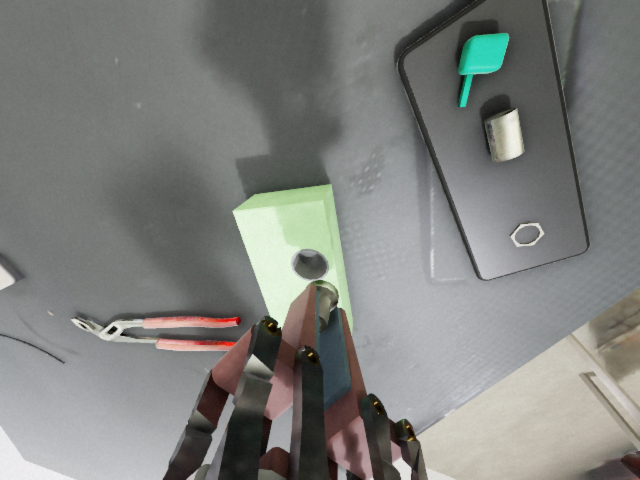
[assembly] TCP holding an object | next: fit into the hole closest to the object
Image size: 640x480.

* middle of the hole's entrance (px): (309, 265)
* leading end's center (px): (322, 293)
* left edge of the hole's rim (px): (292, 260)
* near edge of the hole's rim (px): (313, 251)
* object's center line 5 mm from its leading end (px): (320, 298)
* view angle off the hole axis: 36°
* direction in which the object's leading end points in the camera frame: [0.19, -0.46, 0.87]
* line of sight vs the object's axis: 42°
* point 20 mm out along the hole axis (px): (303, 281)
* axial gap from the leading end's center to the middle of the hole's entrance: 19.9 mm
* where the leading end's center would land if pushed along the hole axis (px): (326, 276)
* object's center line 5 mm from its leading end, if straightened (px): (320, 298)
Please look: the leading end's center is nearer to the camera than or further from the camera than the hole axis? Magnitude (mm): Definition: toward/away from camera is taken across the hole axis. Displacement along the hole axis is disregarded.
further, 5.4 mm
